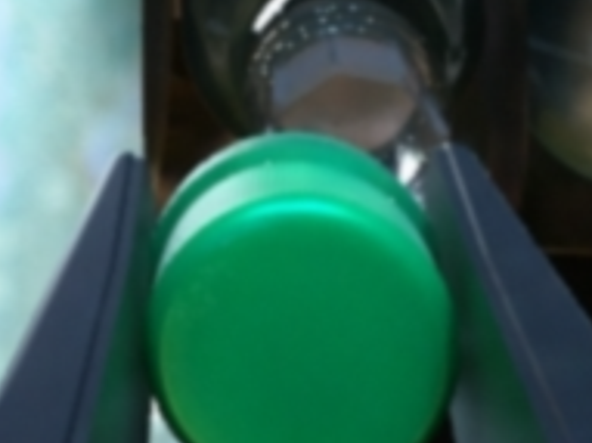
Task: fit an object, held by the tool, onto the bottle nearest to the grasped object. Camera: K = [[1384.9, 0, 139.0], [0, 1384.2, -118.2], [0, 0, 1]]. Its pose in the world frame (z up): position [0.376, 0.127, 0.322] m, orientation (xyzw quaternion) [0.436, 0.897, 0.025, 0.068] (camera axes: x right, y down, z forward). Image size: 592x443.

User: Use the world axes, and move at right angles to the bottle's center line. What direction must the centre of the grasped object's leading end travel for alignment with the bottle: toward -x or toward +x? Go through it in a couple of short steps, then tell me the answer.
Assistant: Move to the right ≈ 7.3 mm, along [-0.70, 0.72, 0.00]
Move away from the viewer ≈ -1.6 mm, along [0.72, 0.70, 0.00]
x: 7.3 × -0.7 + -1.6 × 0.72 = -6.3 mm
Answer: -x

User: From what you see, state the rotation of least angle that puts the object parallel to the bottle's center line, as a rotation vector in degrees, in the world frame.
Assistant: [0, 3, 0]

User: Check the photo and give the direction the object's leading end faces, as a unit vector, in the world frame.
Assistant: [0.05, 0.00, -1.00]

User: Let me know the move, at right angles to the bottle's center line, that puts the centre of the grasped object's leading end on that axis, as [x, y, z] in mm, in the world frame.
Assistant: [-6.3, 4.1, 0.0]

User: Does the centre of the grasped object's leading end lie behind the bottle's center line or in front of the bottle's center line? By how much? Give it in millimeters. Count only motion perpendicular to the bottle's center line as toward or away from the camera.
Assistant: Behind, 1.6 mm

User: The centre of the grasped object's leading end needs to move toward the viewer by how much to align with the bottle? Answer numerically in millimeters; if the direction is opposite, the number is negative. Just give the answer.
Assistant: +1.6

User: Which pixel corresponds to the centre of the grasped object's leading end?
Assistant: (292, 268)

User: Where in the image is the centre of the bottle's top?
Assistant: (354, 152)

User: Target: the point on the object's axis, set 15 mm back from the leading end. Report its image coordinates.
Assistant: (298, 332)

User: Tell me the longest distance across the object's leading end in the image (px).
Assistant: 282 px

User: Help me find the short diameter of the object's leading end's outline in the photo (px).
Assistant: 272 px

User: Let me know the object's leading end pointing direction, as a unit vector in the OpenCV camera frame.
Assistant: [0.08, -0.07, 0.99]

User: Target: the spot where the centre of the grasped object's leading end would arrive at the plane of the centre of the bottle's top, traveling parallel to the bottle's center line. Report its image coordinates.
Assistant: (290, 171)

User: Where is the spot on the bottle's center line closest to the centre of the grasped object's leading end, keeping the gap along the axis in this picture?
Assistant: (371, 246)
